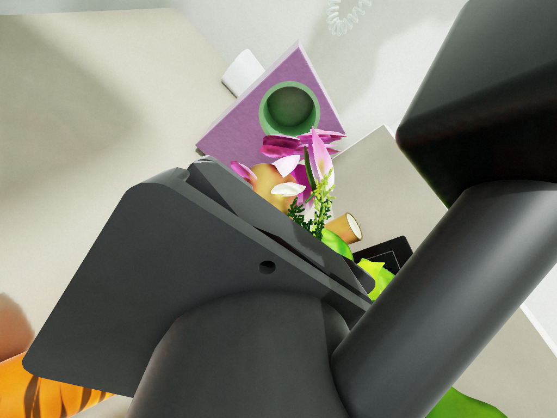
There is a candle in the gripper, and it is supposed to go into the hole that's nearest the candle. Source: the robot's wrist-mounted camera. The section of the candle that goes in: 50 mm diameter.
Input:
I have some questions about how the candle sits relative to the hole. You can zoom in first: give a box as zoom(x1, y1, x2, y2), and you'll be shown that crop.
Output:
zoom(160, 30, 360, 230)
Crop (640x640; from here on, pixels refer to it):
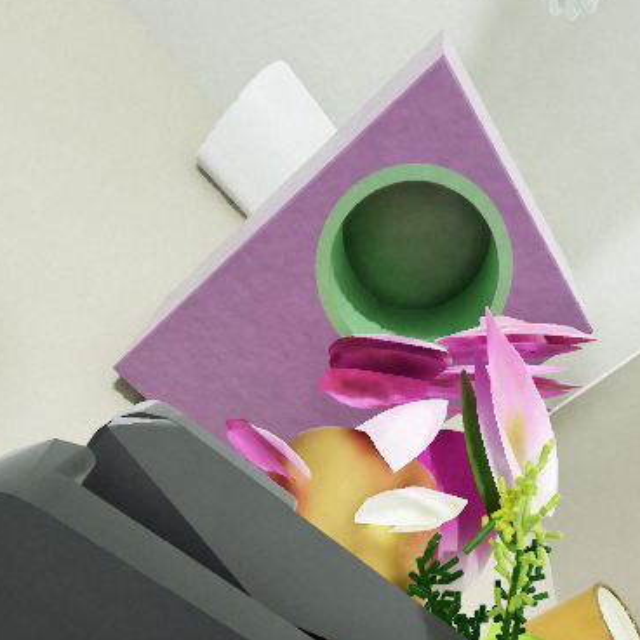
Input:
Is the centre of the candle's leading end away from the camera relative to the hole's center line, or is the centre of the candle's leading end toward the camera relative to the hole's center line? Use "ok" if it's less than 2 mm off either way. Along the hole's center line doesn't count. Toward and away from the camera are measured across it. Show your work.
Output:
Leading end at (363, 492), hole at (412, 278)
Gap along the axis ≈ 66.5 mm
Pushed straight in, it lands at (380, 368)
Its miss has a component of 93.3 px away from the camera
Scale that way ≈ 3.1 px/mm
Offset = 93.3 / 3.1 = 30.1 mm
Answer: away
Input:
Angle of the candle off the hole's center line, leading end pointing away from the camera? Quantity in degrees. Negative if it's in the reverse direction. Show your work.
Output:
Leading end at (363, 492)
10 mm back along its center line: (350, 521)
If it were straight, that would be at (359, 518)
The difference has a component of 5.8 px away from the camera
At about 3.02 px/mm, that's 5.8 / 3.02 = 1.9 mm
Its back end leans asin(1.9 / 10) = 11° that way, so its leading end points toward the camera
Answer: -11
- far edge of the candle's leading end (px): (362, 545)
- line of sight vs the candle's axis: 52°
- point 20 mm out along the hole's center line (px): (410, 305)
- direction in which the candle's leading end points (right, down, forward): [0.32, -0.78, 0.53]
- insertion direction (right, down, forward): [0.07, -0.72, 0.69]
